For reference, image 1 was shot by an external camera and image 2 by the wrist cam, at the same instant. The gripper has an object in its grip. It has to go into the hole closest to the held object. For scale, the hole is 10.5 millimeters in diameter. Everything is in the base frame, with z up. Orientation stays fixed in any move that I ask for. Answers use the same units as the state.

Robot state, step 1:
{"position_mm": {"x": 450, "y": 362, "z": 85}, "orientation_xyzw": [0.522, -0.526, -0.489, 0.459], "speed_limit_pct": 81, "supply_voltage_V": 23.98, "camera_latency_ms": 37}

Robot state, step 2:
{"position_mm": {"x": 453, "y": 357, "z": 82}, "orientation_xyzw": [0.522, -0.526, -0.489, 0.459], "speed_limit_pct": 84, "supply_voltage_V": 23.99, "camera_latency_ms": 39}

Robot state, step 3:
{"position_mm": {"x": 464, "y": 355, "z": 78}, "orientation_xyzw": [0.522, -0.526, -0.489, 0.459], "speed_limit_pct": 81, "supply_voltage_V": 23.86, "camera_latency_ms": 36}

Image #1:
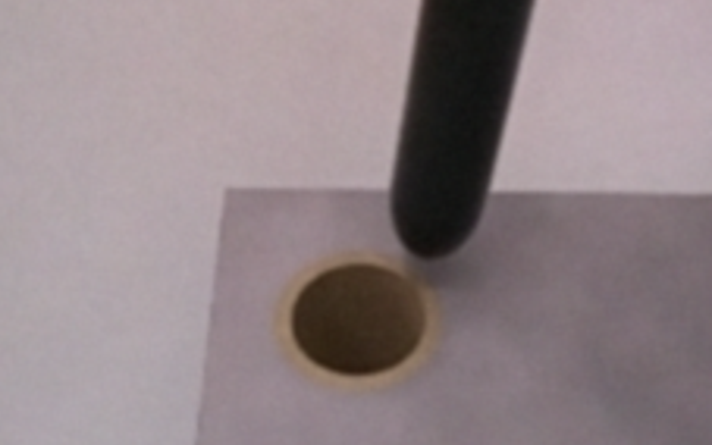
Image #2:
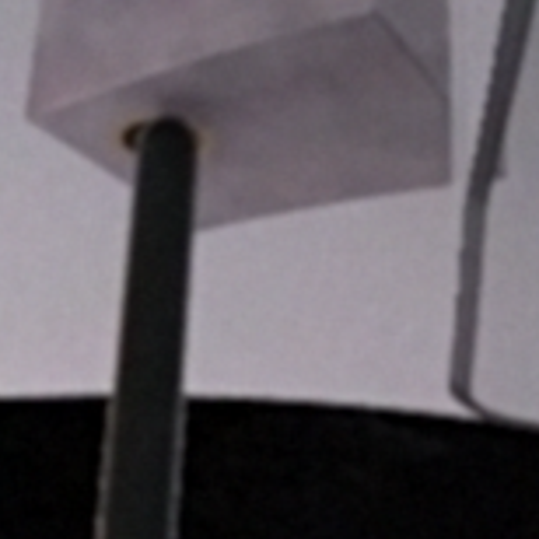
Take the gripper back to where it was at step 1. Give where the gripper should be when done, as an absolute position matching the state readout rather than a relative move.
{"x": 450, "y": 362, "z": 85}
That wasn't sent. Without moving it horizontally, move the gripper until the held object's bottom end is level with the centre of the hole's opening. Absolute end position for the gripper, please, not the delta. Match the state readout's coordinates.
{"x": 464, "y": 355, "z": 76}
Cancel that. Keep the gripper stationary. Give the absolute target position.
{"x": 464, "y": 355, "z": 78}
